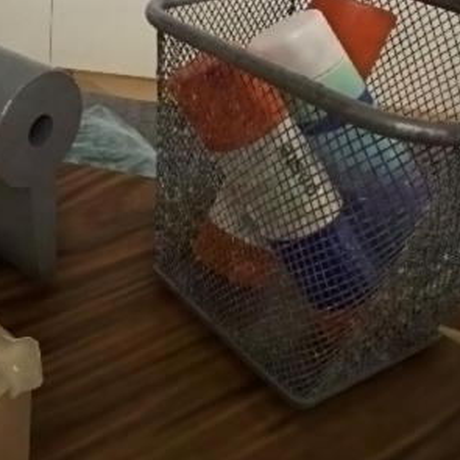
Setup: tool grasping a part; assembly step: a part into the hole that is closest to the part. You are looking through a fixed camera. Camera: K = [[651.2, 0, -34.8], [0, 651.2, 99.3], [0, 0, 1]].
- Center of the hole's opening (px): x=40, y=130
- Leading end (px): x=438, y=327
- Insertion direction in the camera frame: [-0.64, -0.34, 0.69]
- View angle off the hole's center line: 54°
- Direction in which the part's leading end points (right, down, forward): [-0.77, -0.38, 0.51]
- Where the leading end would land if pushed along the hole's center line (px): x=38, y=125
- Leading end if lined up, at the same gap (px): x=436, y=333

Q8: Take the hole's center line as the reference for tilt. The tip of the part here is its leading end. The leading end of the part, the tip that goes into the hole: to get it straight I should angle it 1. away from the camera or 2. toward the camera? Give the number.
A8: 1

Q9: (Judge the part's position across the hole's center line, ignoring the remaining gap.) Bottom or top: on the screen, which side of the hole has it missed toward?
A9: top

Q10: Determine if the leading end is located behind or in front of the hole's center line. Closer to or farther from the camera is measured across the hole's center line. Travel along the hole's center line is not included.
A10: In front

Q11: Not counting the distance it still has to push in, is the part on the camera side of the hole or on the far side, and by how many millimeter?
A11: On the camera side, 2.6 mm.
